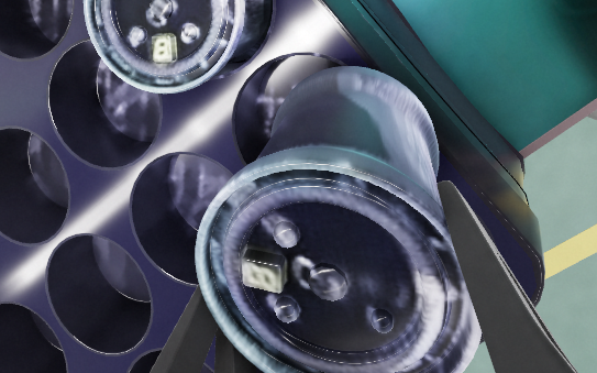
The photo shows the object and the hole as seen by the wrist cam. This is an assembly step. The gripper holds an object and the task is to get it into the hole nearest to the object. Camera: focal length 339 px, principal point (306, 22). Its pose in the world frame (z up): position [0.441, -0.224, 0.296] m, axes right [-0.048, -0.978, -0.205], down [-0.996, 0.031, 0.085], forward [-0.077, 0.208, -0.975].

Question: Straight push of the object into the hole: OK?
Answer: Not yet. Tilt the object's back end 6° to the near side, pivoting on its leading end. Shift the object 2.28 cm left and 0.76 cm to the far side. Then push it straight in.
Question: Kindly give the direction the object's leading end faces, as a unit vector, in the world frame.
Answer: [0.11, -0.02, -0.99]
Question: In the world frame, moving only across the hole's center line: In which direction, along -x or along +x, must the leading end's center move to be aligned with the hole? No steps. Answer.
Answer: +x
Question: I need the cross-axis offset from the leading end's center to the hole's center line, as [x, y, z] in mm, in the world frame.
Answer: [1.2, 24.0, 0.0]
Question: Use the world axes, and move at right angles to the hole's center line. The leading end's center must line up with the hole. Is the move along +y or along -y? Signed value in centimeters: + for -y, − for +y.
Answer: -2.40
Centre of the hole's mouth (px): (304, 128)
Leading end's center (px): (352, 139)
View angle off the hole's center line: 25°
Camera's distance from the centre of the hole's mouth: 17.3 cm
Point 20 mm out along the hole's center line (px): (294, 147)
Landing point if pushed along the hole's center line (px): (353, 133)
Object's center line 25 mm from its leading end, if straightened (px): (347, 167)
